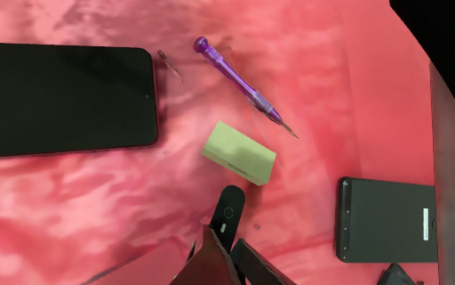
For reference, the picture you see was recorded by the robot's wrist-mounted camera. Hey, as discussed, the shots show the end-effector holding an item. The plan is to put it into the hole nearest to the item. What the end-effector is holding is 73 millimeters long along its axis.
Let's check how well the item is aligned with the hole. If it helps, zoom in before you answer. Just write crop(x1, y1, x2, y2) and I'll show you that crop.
crop(170, 110, 300, 240)
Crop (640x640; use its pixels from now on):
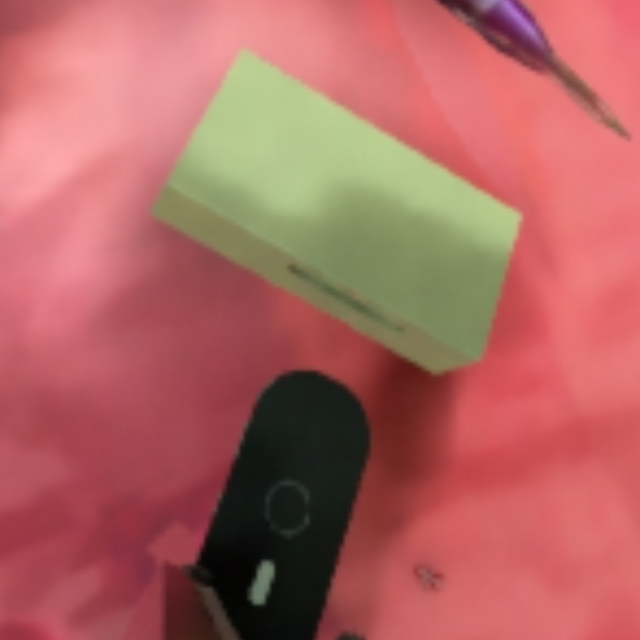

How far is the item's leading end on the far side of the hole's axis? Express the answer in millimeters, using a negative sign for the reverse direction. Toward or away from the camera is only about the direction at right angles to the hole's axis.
5.1

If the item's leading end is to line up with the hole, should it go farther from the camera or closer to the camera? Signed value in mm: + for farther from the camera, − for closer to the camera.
-5.1
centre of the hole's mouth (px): (346, 299)
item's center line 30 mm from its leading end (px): (251, 611)
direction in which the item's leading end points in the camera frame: [0.34, -0.81, 0.48]
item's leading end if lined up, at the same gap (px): (322, 361)
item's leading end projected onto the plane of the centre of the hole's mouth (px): (352, 316)
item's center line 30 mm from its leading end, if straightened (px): (242, 607)
